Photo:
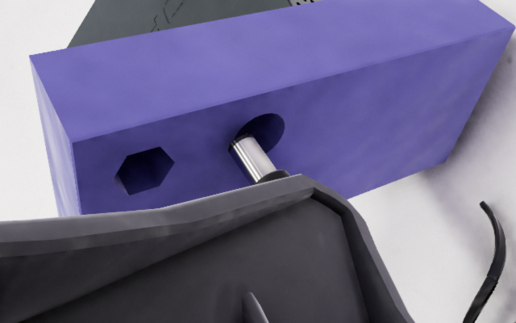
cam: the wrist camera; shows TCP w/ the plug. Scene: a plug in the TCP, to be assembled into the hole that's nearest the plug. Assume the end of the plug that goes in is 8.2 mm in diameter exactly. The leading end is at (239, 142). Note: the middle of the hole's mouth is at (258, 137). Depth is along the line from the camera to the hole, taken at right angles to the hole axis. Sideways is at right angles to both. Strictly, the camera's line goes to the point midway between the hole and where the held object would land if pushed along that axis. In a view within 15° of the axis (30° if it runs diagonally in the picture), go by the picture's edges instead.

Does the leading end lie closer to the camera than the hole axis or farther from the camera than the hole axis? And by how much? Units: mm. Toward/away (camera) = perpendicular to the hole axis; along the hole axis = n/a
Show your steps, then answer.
Leading end at (239, 142), hole at (258, 137)
Gap along the axis ≈ 1.6 mm
Pushed straight in, it lands at (235, 137)
Its miss has a component of 14.1 px closer to the camera
Scale that way ≈ 3.12 px/mm
Offset = 14.1 / 3.12 = 4.5 mm
=> 4.5 mm closer
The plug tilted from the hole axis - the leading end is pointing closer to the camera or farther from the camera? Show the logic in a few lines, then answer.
If it were straight, the plug would be seen about 53° from end-on
It's seen about 63° from end-on
Its rear end leans 63 - 53 = 10° farther from the camera, so its leading end points closer to the camera
=> Closer
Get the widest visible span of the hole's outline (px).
61
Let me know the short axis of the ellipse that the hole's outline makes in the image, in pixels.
36
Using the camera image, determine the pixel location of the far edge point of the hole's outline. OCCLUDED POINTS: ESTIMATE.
(269, 151)
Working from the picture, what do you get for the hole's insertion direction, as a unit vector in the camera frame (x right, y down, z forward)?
[-0.49, -0.66, 0.56]
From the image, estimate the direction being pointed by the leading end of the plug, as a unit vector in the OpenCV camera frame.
[-0.52, -0.75, 0.42]
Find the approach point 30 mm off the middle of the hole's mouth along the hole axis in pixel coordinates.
(348, 252)
